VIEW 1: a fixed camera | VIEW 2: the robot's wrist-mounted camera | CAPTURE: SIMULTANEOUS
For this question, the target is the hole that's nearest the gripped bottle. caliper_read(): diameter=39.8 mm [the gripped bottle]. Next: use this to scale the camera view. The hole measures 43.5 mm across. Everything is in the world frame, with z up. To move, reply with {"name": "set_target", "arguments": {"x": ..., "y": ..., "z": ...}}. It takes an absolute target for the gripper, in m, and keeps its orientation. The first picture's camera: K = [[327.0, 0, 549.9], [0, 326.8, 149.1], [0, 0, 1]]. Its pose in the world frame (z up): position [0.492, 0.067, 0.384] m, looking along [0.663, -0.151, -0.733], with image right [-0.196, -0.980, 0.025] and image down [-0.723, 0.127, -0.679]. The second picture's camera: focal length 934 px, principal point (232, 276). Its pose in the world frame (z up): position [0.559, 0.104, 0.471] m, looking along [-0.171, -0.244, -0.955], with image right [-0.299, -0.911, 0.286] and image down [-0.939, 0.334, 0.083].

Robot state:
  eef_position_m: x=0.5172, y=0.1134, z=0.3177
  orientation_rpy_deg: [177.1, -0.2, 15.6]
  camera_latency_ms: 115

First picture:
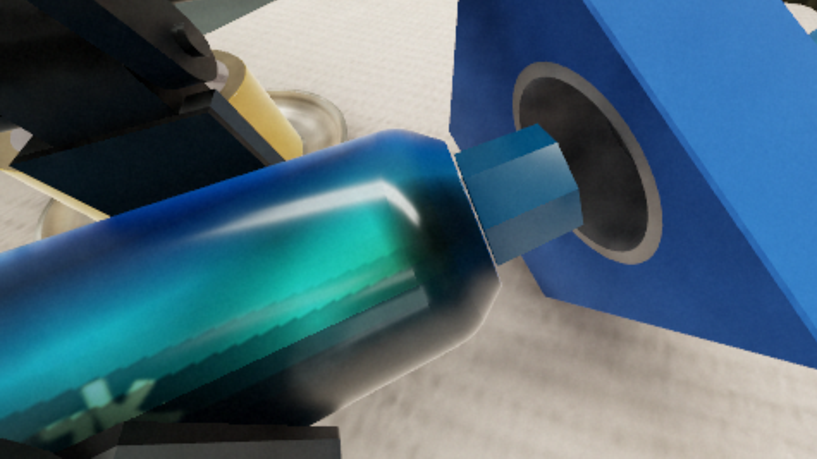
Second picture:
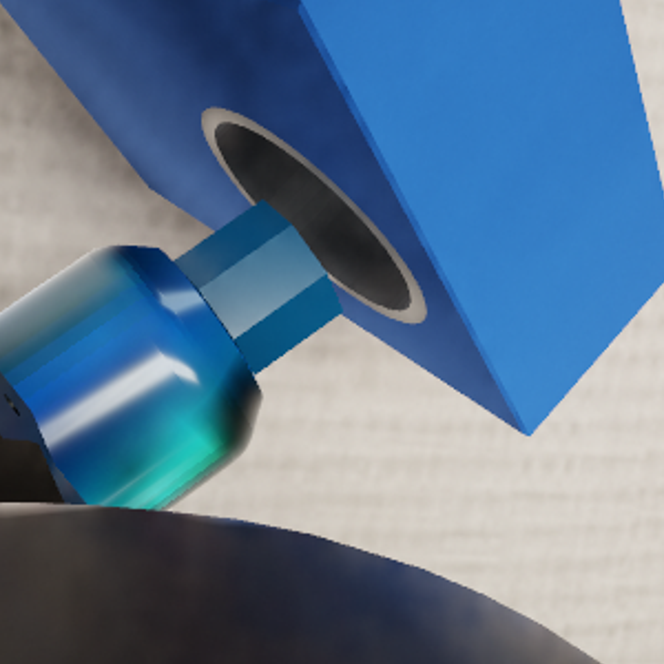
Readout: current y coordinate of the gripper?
0.1134

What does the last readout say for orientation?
[177.1, -0.2, 15.6]
